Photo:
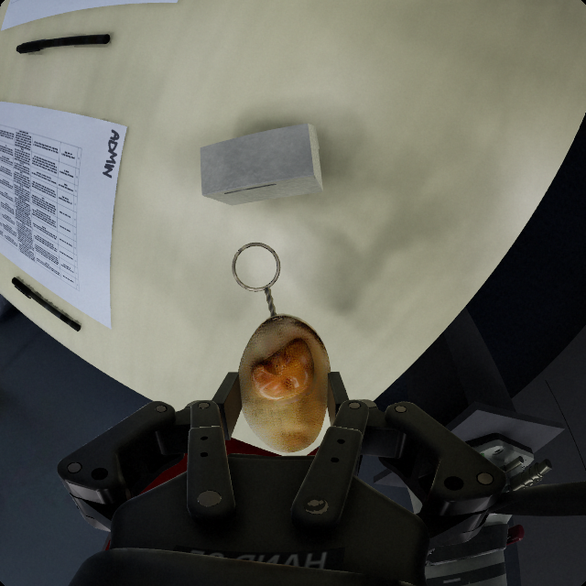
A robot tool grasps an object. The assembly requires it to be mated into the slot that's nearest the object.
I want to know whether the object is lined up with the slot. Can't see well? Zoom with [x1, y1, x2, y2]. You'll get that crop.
[50, 140, 390, 480]
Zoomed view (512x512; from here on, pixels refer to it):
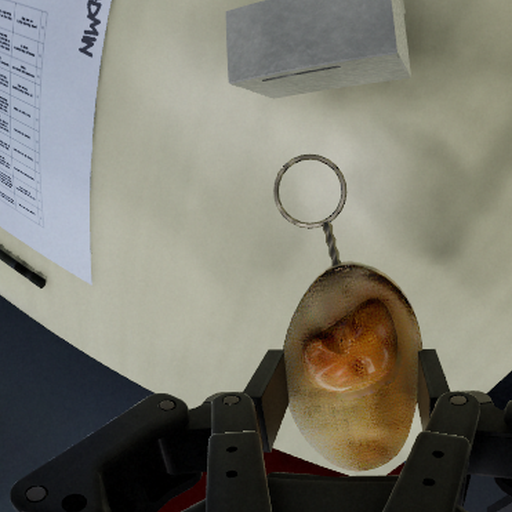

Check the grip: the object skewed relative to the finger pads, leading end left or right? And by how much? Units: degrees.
4° left

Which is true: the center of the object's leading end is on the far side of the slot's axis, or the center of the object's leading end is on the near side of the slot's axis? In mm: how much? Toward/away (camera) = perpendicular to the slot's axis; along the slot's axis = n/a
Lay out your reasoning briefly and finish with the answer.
Leading end at [306, 154], slot at [300, 73]
Gap along the axis ≈ 25.1 mm
Pushed straight in, it lands at [300, 83]
Its miss has a component of 10.6 px to the far side
Scale that way ≈ 0.71 px/mm
Offset = 10.6 / 0.71 = 14.9 mm
Final answer: 14.9 mm to the far side

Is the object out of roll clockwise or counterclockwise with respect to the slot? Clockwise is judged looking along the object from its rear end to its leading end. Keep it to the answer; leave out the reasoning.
clockwise
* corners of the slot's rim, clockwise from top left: [260, 80], [339, 65], [341, 67], [264, 81]
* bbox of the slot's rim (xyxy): [260, 65, 341, 81]
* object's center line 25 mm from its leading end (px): [312, 225]
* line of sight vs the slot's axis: 75°
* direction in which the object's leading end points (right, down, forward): [-0.08, -0.99, -0.13]
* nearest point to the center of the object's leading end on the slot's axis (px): [306, 151]
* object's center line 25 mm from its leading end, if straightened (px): [313, 225]
